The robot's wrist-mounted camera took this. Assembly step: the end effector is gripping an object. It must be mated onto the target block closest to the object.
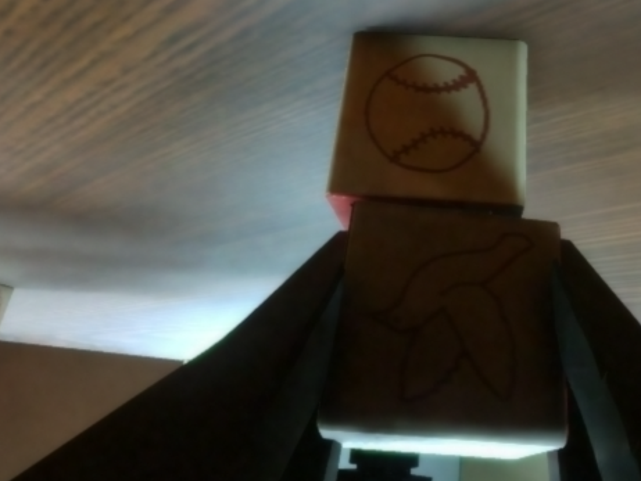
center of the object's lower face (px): (446, 242)
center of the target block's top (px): (427, 228)
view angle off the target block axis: 75°
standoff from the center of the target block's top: 2 mm
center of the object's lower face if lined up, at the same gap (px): (426, 241)
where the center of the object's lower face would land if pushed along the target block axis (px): (447, 229)
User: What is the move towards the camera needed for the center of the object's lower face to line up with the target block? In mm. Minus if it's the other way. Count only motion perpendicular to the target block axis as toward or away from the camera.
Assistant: 0
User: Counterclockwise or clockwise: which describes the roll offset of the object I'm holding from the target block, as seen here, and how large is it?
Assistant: Clockwise, 8°.
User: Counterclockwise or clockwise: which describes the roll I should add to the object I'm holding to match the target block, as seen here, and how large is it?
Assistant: Counterclockwise, 8°.
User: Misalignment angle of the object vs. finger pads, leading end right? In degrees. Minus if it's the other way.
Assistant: 1
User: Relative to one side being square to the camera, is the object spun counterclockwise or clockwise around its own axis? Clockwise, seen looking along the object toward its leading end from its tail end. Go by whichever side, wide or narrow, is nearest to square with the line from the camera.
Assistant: clockwise
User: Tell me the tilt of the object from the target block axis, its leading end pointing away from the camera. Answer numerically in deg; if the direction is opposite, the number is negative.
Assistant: 6
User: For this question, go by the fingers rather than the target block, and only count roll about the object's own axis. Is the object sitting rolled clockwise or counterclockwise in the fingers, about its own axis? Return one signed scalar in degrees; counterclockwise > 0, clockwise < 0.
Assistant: -7
